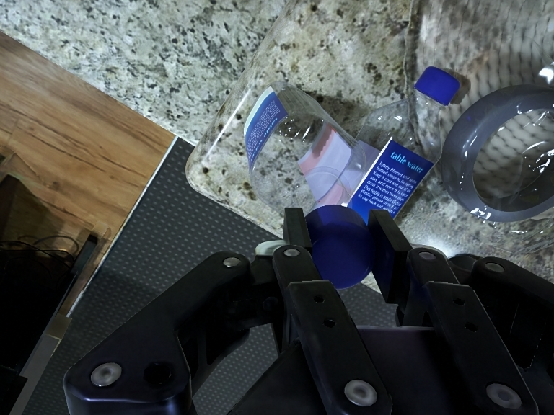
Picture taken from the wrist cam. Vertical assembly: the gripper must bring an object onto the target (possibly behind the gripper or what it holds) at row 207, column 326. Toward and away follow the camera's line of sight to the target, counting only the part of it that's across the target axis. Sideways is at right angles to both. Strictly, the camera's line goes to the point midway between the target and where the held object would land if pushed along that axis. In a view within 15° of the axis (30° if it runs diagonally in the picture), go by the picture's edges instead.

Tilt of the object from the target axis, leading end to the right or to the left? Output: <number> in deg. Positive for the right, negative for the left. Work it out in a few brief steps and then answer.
Leading end at (331, 237)
20 mm back along its center line: (339, 261)
If it were straight, that would be at (343, 263)
The difference has a component of 2.9 px to the left
At about 2.58 px/mm, that's 2.9 / 2.58 = 1.1 mm
Its tail end leans asin(1.1 / 20) = 3° that way, so its leading end points to the right
Answer: 3
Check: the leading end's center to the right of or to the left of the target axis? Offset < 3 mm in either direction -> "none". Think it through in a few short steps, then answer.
Leading end at (331, 237), target at (326, 207)
Gap along the axis ≈ 25.0 mm
Pushed straight on, it lands at (319, 211)
Its miss has a component of 8.4 px to the left
Scale that way ≈ 2.05 px/mm
Offset = 8.4 / 2.05 = 4.1 mm
Answer: Left
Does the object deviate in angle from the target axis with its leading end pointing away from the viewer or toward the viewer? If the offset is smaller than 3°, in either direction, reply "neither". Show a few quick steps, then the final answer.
Leading end at (331, 237)
20 mm back along its center line: (339, 261)
If it were straight, that would be at (343, 263)
The difference has a component of 3.4 px toward the viewer
At about 2.06 px/mm, that's 3.4 / 2.06 = 1.7 mm
Its tail end leans asin(1.7 / 20) = 5° that way, so its leading end points away from the viewer
Answer: Away
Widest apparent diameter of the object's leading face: 72 px
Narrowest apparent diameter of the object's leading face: 62 px
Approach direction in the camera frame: [-0.12, -0.45, 0.89]
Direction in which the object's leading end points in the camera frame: [-0.03, -0.40, 0.91]
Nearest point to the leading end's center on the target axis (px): (340, 233)
